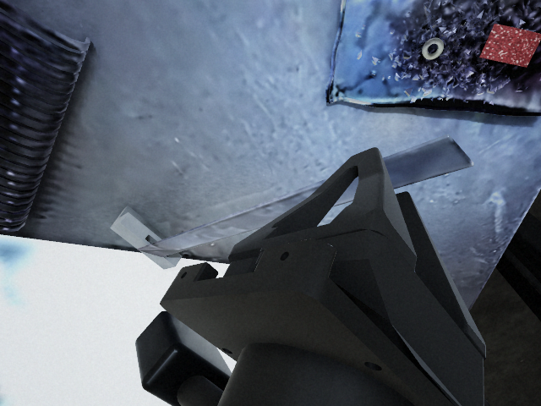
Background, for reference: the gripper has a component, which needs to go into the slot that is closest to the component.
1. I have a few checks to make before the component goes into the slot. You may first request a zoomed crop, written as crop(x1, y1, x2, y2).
crop(100, 190, 200, 290)
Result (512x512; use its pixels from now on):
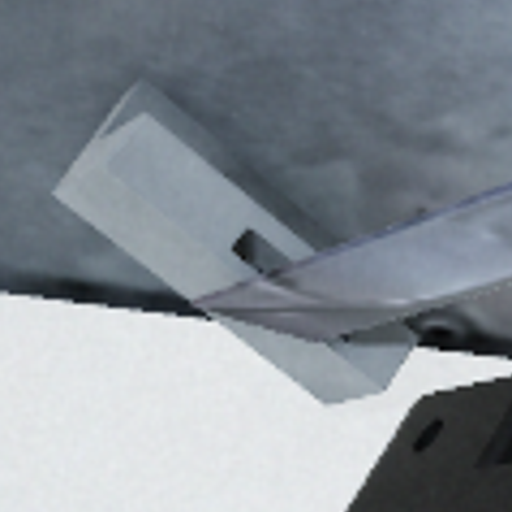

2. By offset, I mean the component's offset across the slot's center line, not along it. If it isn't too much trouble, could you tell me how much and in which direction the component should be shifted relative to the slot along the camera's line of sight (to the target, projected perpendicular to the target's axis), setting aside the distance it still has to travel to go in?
12.0 mm away from the camera
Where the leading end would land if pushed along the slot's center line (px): (251, 322)
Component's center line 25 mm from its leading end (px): (311, 303)
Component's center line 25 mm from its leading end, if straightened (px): (309, 303)

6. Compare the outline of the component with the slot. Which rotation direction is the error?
Counterclockwise

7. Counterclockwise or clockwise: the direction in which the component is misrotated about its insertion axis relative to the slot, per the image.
counterclockwise
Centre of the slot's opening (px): (298, 285)
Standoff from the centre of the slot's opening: 1.7 mm

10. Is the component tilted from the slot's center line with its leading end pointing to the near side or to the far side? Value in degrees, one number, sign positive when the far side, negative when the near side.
-1
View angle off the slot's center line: 26 degrees
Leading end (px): (255, 321)
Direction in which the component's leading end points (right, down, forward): [-0.68, 0.24, 0.69]
